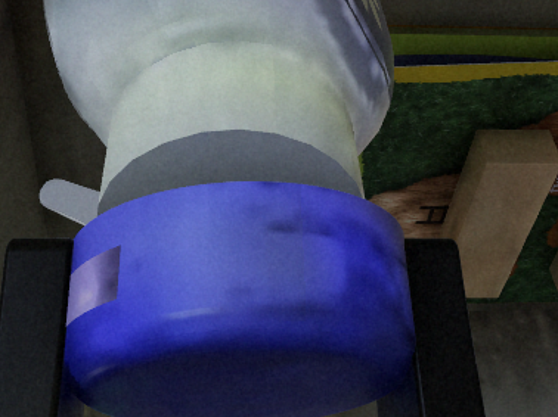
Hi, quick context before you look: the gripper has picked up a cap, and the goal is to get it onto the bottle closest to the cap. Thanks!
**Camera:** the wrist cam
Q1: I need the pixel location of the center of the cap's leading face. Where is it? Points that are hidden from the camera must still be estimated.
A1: [239, 250]
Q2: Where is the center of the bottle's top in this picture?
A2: [233, 228]
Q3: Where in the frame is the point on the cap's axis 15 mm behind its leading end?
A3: [242, 373]
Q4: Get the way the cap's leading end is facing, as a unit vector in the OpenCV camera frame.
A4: [-0.06, -0.86, 0.51]
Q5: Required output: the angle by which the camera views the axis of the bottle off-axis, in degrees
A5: 48°
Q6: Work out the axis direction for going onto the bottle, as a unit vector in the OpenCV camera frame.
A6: [-0.08, -0.66, 0.74]
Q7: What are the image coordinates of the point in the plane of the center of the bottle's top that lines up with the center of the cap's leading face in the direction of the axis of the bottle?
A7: [237, 194]
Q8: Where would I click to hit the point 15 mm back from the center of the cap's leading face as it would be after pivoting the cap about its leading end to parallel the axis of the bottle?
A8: [242, 355]
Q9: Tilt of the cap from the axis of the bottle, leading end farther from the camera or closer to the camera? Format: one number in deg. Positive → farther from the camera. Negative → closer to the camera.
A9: -17
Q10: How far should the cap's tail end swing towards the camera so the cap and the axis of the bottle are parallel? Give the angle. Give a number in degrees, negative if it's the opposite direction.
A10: 17
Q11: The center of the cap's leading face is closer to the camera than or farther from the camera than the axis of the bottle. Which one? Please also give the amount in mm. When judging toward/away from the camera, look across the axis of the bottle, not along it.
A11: Closer, 6.6 mm
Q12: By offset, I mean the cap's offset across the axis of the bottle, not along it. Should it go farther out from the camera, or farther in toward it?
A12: Farther out from the camera, 6.6 mm.
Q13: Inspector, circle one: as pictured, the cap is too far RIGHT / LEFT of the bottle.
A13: Right
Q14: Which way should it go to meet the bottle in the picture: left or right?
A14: Left
